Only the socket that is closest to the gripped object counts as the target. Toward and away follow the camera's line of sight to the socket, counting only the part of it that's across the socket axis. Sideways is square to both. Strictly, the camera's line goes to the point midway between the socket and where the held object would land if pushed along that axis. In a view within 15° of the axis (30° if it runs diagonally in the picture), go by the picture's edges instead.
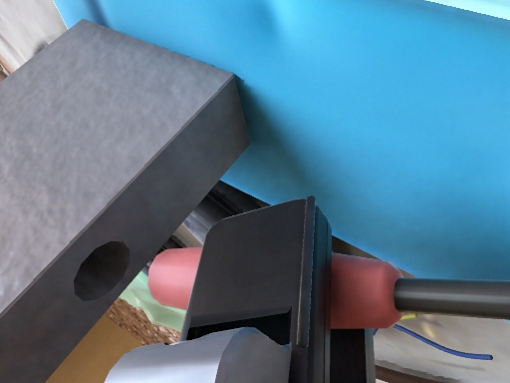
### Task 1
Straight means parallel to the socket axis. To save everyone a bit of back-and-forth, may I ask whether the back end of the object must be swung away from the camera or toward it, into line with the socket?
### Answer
Away

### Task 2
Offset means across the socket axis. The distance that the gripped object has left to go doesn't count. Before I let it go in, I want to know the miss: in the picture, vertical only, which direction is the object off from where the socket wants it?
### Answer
Up

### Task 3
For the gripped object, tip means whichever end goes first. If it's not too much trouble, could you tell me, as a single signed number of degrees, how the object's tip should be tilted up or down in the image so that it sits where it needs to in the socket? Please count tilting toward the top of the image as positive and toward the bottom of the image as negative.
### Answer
+19°

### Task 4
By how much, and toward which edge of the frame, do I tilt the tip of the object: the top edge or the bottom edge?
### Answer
19° toward the top edge

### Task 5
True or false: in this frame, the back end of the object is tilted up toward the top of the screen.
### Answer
True
